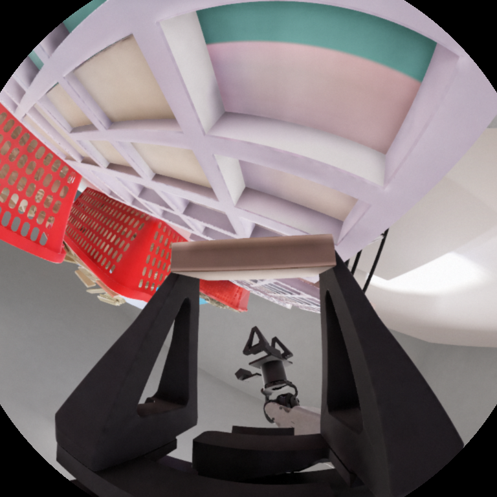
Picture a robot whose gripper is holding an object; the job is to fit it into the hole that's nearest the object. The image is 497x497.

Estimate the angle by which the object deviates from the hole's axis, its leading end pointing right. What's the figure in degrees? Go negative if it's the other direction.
-26
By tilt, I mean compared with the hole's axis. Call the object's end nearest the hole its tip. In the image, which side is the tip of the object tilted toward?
Left
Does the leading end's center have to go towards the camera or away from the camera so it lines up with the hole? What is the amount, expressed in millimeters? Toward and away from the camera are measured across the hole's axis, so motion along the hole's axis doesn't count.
4.3 mm towards
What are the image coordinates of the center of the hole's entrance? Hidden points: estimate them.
(285, 204)
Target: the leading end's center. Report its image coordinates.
(254, 250)
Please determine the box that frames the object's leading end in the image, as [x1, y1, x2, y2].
[171, 233, 333, 260]
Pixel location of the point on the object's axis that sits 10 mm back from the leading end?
(255, 276)
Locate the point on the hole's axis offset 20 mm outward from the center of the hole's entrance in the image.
(266, 247)
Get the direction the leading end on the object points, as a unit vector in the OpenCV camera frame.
[-0.02, -0.97, 0.22]
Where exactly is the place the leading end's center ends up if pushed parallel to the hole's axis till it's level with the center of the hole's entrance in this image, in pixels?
(275, 205)
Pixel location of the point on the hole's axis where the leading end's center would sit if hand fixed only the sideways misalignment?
(264, 252)
